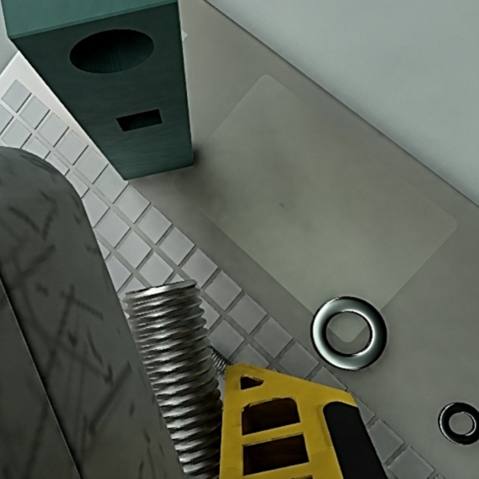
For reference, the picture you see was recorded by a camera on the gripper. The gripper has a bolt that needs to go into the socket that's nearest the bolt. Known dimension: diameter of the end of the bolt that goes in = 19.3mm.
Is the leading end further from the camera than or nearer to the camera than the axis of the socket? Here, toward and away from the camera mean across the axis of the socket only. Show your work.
Leading end at (159, 285), socket at (112, 53)
Gap along the axis ≈ 62.4 mm
Pushed straight in, it lands at (110, 48)
Its miss has a component of 5.4 px nearer to the camera
Scale that way ≈ 1.93 px/mm
Offset = 5.4 / 1.93 = 2.8 mm
Final answer: Nearer
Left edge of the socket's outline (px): (70, 60)
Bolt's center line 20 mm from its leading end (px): (174, 366)
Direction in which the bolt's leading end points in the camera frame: [-0.19, -0.98, 0.08]
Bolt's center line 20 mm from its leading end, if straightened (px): (176, 366)
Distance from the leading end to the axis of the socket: 2.8 mm
